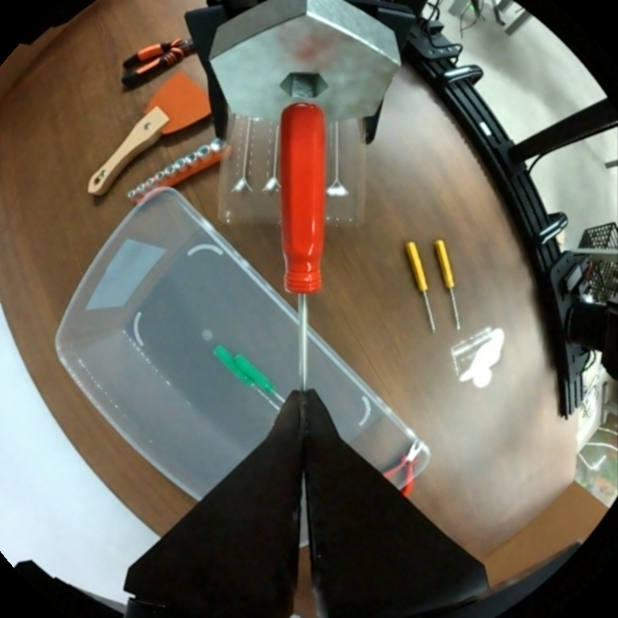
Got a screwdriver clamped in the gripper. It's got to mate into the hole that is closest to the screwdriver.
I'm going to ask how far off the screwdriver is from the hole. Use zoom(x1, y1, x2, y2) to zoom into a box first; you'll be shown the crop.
zoom(180, 20, 440, 280)
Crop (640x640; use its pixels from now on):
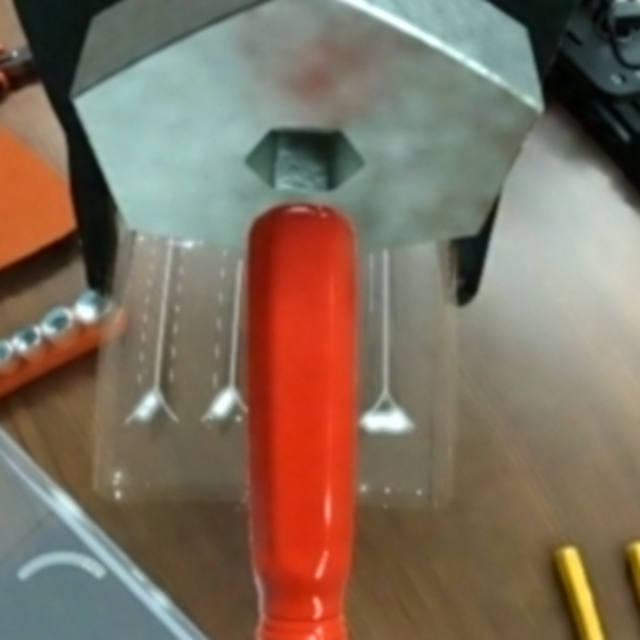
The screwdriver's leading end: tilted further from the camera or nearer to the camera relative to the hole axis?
Nearer
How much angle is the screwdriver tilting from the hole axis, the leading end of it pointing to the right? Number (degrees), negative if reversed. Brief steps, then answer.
Leading end at x=301, y=211
30 mm back along its center line: x=301, y=466
If it were straight, that would be at x=296, y=458
The difference has a component of 4.5 px to the right
At about 9.65 px/mm, that's 4.5 / 9.65 = 0.5 mm
Its back end leans asin(0.5 / 30) = 1° that way, so its leading end points to the left
Answer: -1
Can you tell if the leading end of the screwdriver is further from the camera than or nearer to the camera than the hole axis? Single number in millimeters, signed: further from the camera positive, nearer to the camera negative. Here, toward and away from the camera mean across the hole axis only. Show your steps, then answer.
Leading end at x=301, y=211, hole at x=304, y=161
Gap along the axis ≈ 10.3 mm
Pushed straight in, it lands at x=303, y=147
Its miss has a component of 13.8 px nearer to the camera
Scale that way ≈ 4.94 px/mm
Offset = 13.8 / 4.94 = 2.8 mm
Answer: -2.8
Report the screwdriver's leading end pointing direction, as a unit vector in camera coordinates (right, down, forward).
[0.00, -0.94, -0.34]
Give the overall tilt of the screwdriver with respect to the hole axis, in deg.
13°
